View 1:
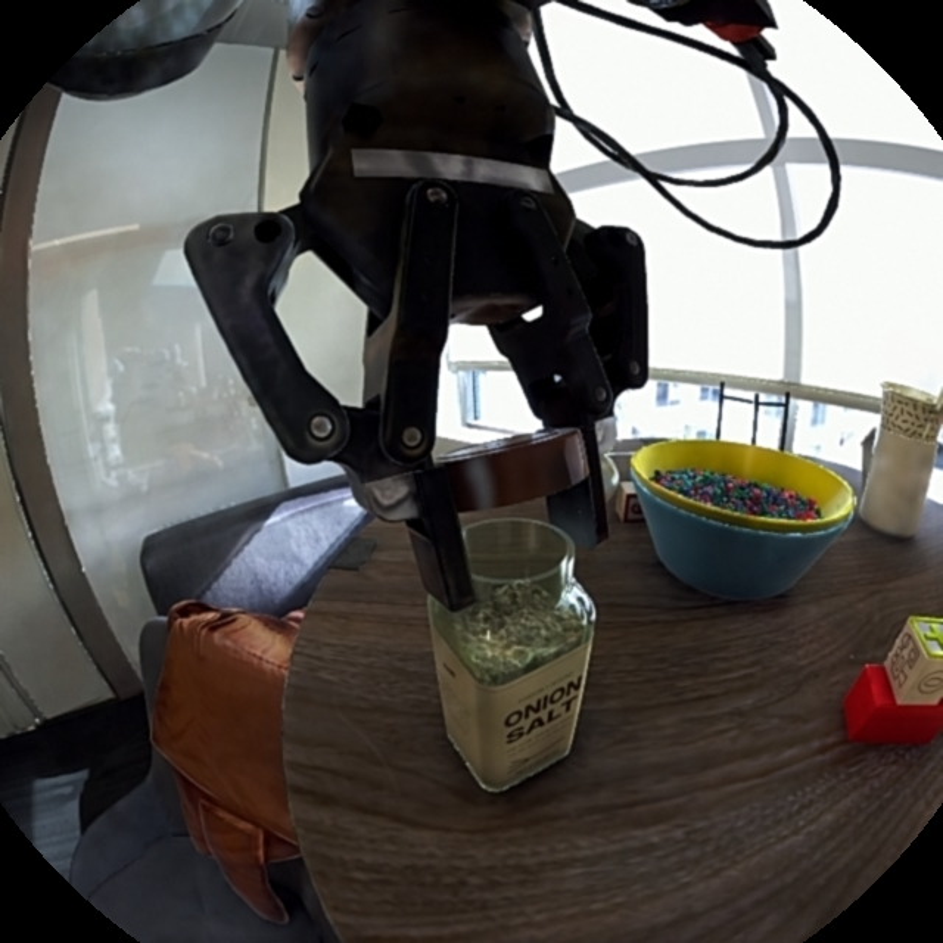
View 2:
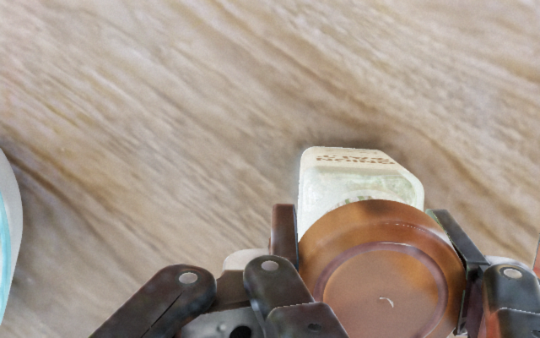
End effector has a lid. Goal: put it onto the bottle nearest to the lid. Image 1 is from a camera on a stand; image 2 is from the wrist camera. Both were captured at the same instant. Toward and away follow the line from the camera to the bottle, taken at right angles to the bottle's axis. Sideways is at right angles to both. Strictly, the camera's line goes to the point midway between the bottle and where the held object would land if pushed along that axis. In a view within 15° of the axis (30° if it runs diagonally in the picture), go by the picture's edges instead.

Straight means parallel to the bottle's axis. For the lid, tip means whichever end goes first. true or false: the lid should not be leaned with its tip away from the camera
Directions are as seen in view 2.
false
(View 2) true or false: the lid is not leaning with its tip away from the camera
true
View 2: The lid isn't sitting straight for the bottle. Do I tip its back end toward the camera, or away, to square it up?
Toward
